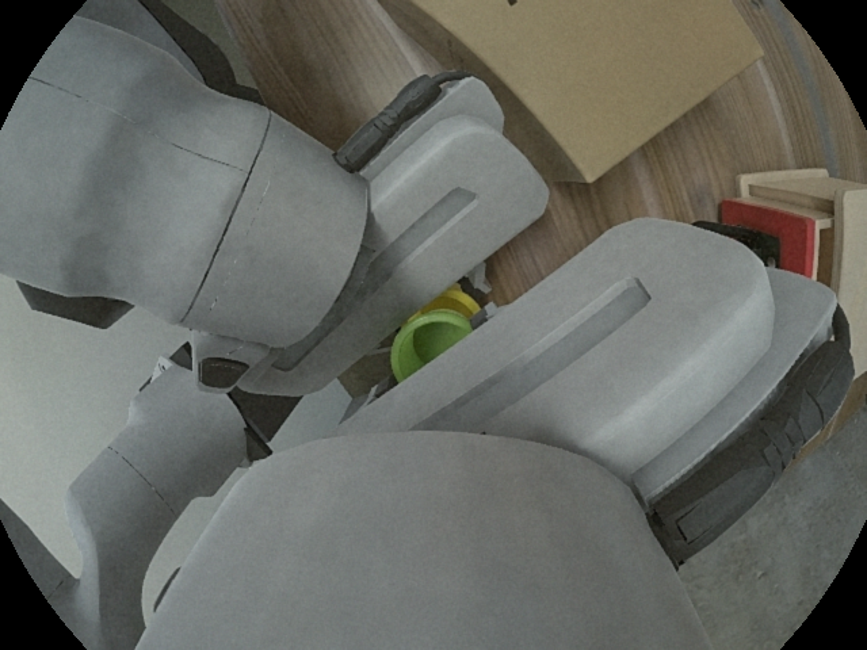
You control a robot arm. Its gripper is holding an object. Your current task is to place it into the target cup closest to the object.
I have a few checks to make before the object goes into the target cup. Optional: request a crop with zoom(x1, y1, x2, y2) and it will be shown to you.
zoom(390, 240, 540, 390)
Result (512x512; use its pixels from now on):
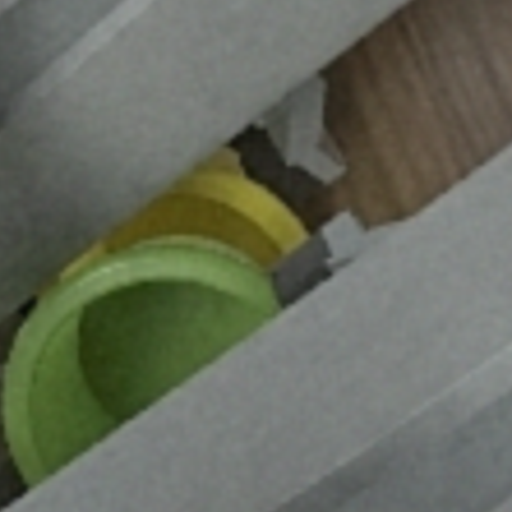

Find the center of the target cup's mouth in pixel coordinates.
[178, 306]

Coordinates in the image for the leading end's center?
[181, 342]

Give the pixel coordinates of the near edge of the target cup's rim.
[205, 197]

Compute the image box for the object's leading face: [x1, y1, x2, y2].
[73, 235, 291, 444]

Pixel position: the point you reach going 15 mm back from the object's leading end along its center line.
[177, 369]

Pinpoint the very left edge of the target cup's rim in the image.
[62, 277]

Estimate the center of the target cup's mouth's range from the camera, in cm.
20.7 cm

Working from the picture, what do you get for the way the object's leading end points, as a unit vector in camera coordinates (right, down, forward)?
[0.08, -0.25, 0.97]

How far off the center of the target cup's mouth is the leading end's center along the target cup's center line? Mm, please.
9 mm

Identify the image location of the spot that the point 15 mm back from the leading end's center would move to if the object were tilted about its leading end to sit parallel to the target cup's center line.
[172, 384]

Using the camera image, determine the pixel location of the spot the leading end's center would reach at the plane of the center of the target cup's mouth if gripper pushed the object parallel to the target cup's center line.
[187, 319]

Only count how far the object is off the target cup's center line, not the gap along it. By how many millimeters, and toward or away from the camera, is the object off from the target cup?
2 mm away from the camera.

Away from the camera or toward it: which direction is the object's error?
Away from the camera.

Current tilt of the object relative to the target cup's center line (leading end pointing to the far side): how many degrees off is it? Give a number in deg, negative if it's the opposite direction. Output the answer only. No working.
11.1
